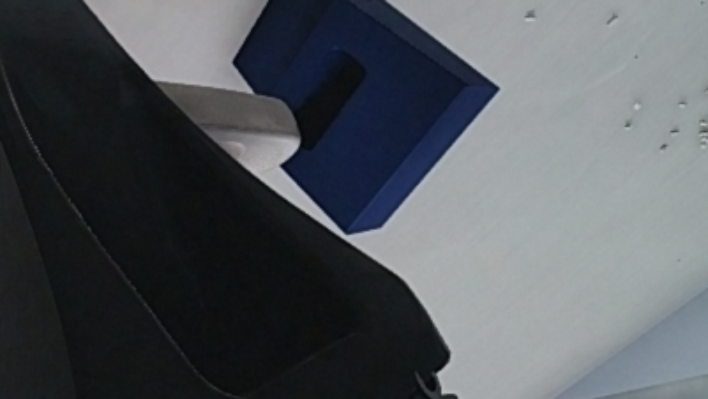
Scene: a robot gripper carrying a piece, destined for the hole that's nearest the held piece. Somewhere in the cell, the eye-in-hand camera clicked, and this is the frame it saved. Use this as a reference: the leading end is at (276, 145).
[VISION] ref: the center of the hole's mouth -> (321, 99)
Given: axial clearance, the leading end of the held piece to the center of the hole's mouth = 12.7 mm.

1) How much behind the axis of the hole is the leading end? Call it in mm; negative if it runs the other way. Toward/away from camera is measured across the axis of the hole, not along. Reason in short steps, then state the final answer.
Leading end at (276, 145), hole at (321, 99)
Gap along the axis ≈ 12.7 mm
Pushed straight in, it lands at (308, 144)
Its miss has a component of 13.6 px away from the viewer
Scale that way ≈ 3.7 px/mm
Offset = 13.6 / 3.7 = 3.7 mm
=> 3.7
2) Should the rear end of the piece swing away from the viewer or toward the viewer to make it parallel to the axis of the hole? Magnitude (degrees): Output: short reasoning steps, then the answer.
If it were straight, the piece would be seen about 36° from end-on
It's seen about 39° from end-on
Its rear end leans 39 - 36 = 3° away from the viewer, so its leading end points toward the viewer
=> Toward, 3 deg
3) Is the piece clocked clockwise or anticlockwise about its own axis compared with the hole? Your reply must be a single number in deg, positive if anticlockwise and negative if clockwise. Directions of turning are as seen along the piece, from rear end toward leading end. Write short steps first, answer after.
Across its leading end, its midline runs from (268, 127) to (284, 164)
Matched to the hole, that would run from (263, 131) to (289, 160)
So it's rolled about 20° clockwise
=> -20
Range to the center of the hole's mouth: 15.3 cm
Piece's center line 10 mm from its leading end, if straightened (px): (248, 146)
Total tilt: 6 deg
